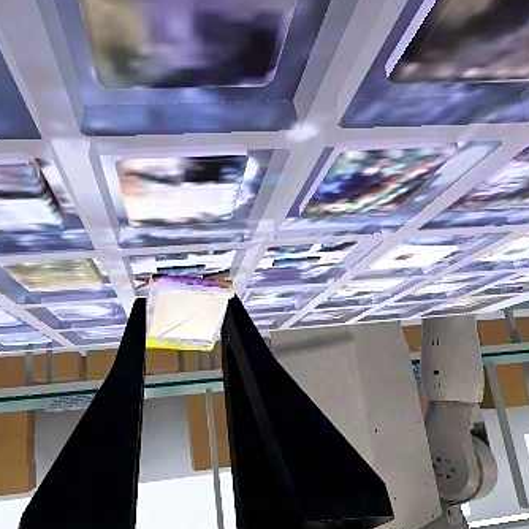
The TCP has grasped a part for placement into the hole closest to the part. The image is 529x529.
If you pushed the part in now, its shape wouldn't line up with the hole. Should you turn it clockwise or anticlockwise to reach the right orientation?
Turn it anticlockwise.

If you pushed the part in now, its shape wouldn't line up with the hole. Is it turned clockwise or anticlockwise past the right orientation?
It's turned clockwise past it.

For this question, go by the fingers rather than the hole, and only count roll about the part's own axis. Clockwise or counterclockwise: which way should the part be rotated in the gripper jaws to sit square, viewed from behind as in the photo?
Counterclockwise

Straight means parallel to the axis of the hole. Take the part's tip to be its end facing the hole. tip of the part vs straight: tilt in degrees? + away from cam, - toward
+28°

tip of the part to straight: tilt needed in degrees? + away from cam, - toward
-28°

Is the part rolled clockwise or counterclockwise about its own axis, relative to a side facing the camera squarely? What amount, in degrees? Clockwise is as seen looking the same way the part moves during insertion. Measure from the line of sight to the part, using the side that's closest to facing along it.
14° clockwise

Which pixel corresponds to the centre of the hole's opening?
(184, 275)

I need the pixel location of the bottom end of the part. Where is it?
(183, 308)

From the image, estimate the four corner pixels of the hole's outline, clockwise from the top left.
(121, 255), (248, 247), (229, 289), (134, 296)

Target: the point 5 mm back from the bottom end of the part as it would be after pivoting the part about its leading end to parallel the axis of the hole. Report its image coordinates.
(185, 323)

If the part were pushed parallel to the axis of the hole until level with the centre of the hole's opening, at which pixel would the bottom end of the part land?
(181, 277)
